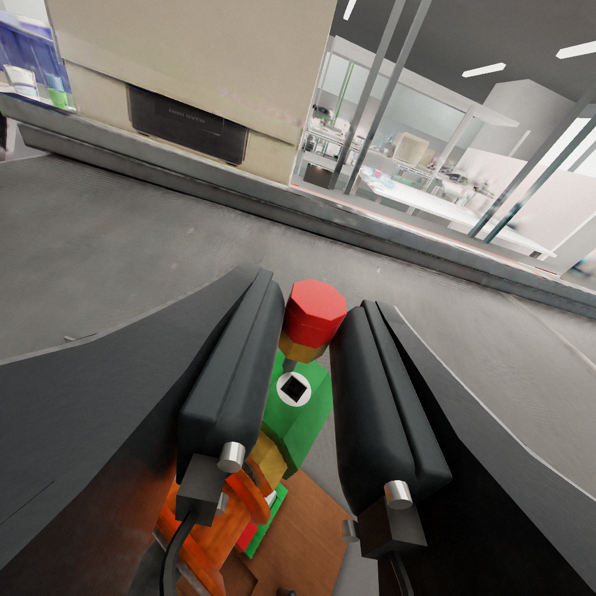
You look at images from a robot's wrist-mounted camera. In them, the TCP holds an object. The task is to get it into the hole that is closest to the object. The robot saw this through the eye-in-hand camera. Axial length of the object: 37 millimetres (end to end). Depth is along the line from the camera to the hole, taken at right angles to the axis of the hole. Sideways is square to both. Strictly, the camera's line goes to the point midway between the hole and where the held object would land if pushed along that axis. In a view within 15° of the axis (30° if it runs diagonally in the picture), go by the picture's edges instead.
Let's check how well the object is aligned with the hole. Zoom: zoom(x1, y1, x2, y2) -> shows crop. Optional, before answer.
zoom(220, 300, 350, 430)
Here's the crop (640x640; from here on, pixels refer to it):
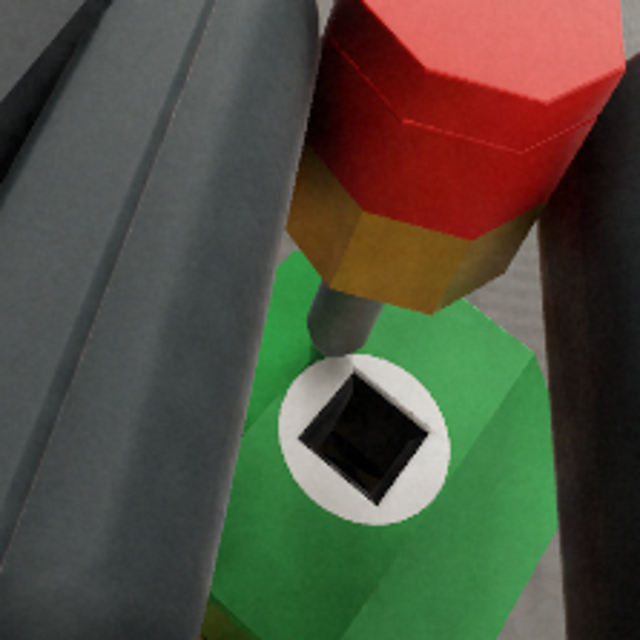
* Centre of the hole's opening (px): (366, 434)
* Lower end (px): (332, 338)
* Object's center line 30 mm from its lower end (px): (453, 73)
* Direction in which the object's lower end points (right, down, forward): [-0.27, 0.73, 0.63]
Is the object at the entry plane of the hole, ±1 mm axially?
Yes
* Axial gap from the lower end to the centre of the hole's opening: 0.6 mm
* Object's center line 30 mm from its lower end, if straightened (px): (463, 73)
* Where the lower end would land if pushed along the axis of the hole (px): (329, 342)
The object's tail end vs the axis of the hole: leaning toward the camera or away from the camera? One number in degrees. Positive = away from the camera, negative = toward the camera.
-1
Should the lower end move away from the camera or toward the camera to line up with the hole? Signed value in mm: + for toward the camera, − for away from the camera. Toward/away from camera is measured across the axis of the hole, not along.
5.2
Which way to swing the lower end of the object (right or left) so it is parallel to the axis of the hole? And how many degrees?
Left, 1°
